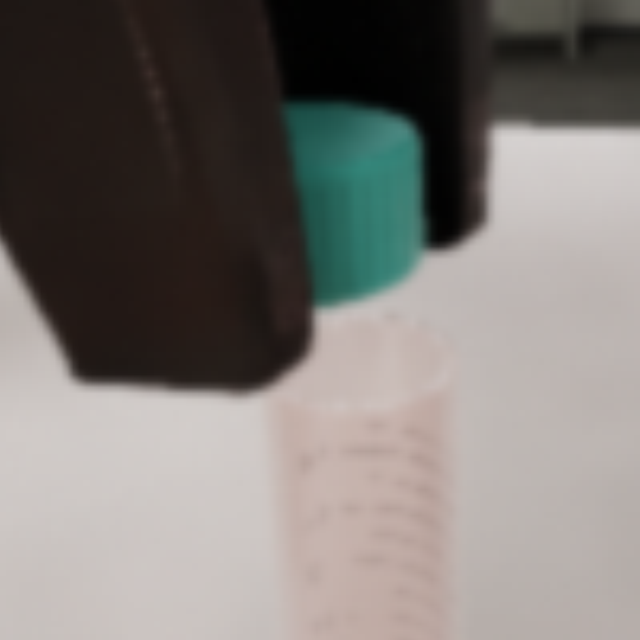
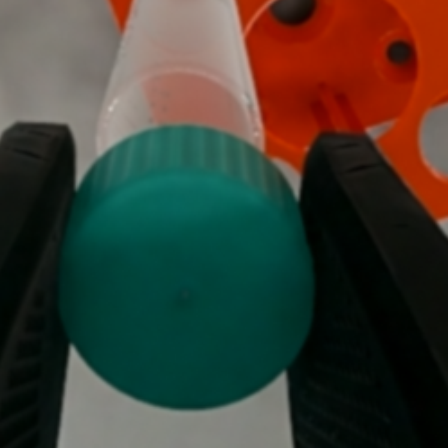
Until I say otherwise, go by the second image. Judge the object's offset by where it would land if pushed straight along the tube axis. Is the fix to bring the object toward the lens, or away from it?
Toward the lens, 6 mm.

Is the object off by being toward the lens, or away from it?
Away from the lens, 6 mm.
